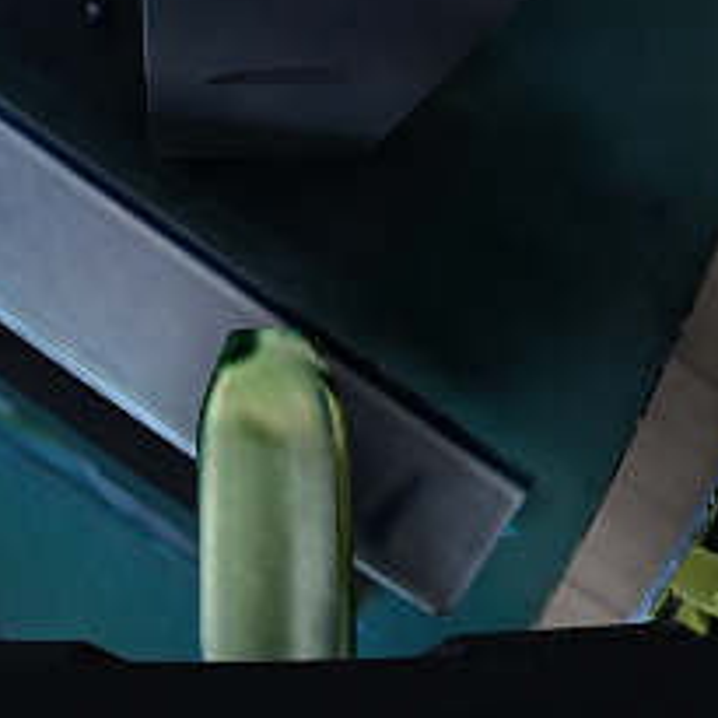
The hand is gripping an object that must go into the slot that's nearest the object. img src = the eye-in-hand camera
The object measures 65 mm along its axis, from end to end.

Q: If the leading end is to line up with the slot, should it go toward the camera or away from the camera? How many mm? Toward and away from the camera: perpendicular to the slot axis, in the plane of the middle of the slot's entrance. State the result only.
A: away, 5.2 mm
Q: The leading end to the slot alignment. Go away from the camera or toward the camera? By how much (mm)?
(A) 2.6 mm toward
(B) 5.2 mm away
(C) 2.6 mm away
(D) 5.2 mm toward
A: B
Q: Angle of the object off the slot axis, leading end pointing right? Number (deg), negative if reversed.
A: +0.8
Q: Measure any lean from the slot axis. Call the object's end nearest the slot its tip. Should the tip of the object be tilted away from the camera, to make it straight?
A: No
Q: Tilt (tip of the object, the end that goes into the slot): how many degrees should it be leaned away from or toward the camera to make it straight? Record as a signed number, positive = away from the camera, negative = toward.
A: -4.7°
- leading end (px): (272, 329)
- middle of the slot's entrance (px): (296, 76)
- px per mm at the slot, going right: 7.4
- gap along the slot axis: 34.3 mm
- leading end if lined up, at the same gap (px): (301, 329)
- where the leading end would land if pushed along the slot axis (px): (268, 67)
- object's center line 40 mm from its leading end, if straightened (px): (281, 636)
